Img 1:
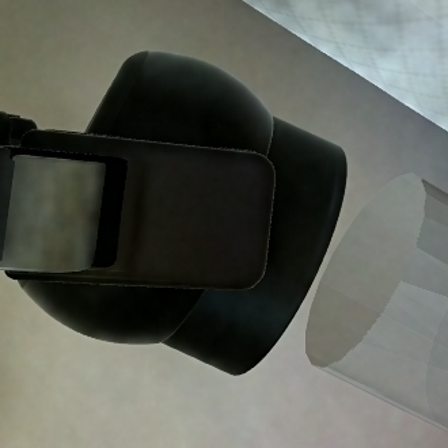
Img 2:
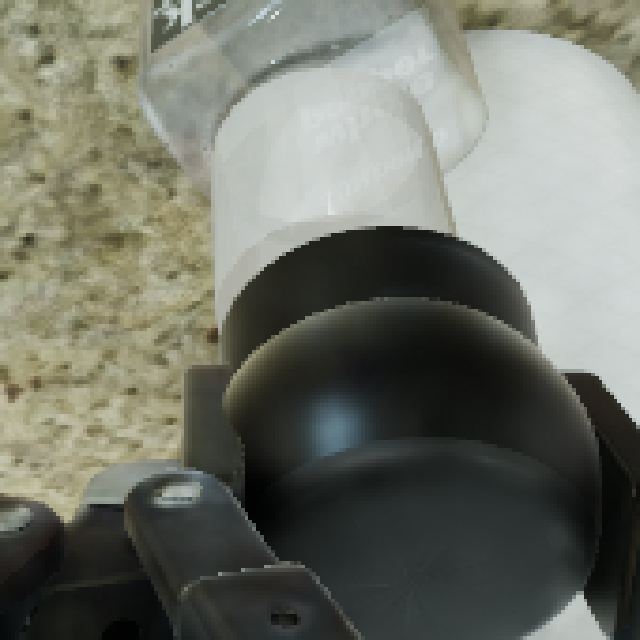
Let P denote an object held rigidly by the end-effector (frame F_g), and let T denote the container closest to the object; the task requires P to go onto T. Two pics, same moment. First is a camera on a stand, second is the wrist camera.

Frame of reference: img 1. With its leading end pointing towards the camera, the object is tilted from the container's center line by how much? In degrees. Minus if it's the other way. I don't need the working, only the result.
-1
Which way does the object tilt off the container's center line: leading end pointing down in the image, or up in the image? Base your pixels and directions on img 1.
up
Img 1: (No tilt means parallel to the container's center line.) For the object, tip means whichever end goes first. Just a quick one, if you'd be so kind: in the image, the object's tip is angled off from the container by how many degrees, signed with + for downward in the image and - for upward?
-3°
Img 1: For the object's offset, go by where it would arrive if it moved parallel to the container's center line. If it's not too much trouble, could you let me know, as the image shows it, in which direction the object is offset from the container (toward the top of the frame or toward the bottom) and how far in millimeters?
Toward the bottom of the frame, 5.4 mm
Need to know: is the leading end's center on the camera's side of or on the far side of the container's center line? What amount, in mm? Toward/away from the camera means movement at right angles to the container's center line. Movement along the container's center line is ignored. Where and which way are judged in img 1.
far side, 3.0 mm
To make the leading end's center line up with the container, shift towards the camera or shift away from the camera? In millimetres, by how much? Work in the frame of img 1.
towards, 3.0 mm
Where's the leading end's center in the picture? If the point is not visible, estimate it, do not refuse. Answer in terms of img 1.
(284, 255)
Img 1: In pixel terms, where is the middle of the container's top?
(362, 266)
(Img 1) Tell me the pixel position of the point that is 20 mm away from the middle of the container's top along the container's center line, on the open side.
(275, 218)
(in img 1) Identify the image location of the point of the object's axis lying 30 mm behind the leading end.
(140, 190)
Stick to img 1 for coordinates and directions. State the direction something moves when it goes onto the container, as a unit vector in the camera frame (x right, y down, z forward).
[0.82, 0.50, 0.29]
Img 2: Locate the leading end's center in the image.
(373, 349)
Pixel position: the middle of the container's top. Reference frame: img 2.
(341, 310)
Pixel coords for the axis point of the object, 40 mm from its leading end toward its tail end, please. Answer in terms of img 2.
(407, 561)
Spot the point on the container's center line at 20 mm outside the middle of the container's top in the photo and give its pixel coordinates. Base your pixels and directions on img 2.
(353, 401)
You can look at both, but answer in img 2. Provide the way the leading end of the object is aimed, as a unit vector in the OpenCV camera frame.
[0.03, -0.65, 0.75]
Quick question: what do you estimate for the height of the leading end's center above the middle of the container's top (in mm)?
14.1 mm
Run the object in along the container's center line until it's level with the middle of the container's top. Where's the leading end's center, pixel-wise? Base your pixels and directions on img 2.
(363, 286)
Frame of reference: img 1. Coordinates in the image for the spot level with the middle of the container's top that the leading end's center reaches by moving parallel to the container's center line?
(344, 288)
